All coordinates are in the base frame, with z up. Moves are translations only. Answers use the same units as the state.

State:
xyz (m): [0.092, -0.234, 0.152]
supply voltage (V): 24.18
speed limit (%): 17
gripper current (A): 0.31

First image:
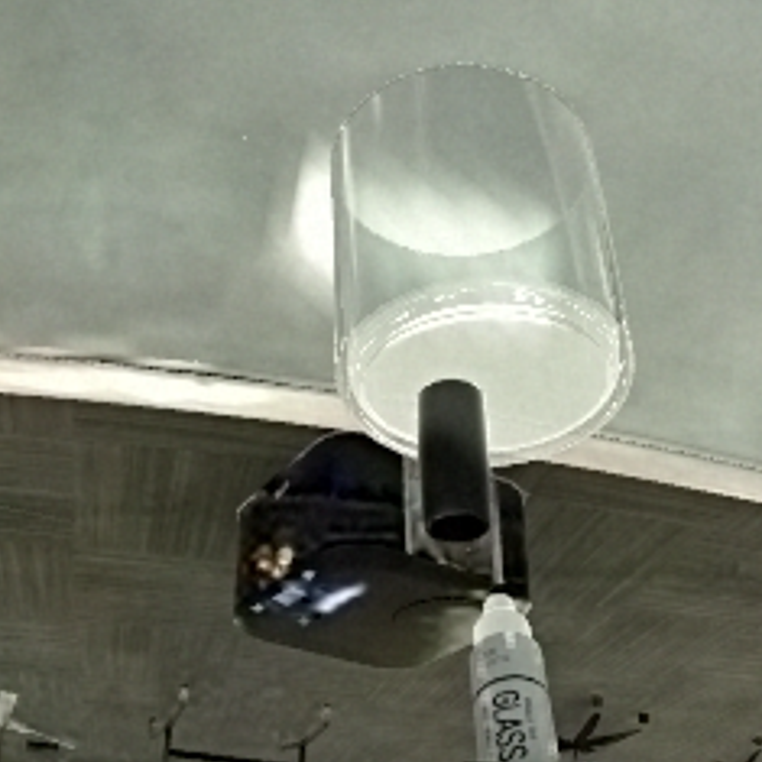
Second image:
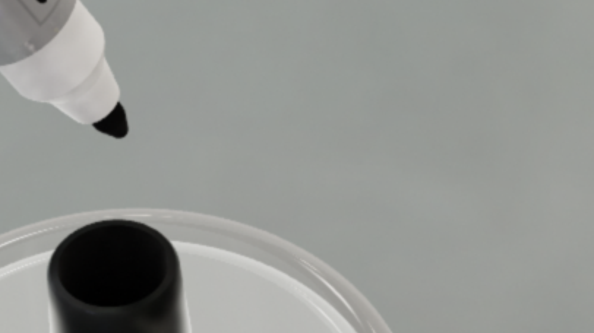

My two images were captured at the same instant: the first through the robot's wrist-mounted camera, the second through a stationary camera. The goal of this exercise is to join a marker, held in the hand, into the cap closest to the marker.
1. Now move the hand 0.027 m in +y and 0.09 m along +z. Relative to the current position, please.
[0.000, 0.027, 0.090]
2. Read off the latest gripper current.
0.31 A
